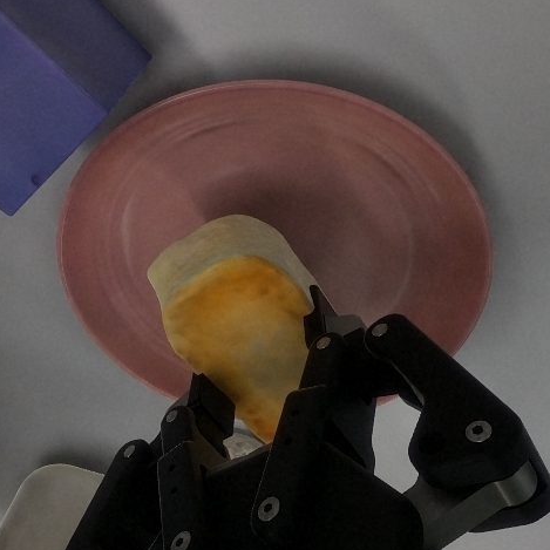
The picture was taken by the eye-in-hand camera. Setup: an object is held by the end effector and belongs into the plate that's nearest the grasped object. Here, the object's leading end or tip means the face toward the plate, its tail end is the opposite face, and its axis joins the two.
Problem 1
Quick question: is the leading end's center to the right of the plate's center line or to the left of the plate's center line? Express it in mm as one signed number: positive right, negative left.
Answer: 0
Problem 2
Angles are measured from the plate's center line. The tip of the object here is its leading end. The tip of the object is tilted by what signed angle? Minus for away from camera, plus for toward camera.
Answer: -6°
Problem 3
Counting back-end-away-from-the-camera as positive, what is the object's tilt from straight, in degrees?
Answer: -6 degrees
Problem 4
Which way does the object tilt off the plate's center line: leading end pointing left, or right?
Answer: Left
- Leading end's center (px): [266, 319]
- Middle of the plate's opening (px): [269, 297]
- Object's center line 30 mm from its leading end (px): [271, 366]
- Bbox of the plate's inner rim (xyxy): [62, 89, 487, 420]
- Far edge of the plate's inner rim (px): [257, 419]
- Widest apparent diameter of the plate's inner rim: 425 px
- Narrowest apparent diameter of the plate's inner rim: 329 px
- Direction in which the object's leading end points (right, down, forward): [-0.07, -0.57, 0.82]
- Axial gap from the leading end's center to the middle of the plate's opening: 16 mm
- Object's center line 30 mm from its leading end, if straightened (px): [261, 371]
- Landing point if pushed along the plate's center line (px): [268, 296]
